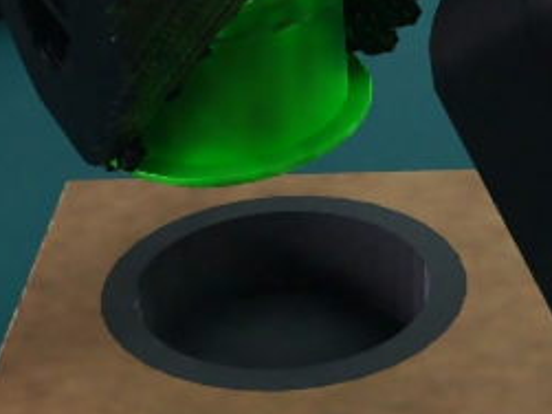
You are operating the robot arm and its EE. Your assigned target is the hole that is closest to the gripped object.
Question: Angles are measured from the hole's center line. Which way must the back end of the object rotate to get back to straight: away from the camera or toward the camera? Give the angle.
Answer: Away from the camera, 6°
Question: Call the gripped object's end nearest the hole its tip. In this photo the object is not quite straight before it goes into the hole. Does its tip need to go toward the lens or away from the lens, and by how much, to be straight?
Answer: Toward the lens, 6°
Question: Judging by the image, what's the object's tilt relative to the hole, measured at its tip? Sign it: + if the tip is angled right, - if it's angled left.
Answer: 2°
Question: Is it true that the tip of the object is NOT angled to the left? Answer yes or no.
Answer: yes
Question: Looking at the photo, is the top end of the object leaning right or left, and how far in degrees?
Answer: Left, 2°
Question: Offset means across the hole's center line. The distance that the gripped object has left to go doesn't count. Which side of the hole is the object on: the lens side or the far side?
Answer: the far side
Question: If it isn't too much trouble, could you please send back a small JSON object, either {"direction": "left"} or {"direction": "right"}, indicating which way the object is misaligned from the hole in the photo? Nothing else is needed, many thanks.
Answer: {"direction": "left"}
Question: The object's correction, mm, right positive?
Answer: 5 mm
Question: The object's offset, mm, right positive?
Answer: -5 mm
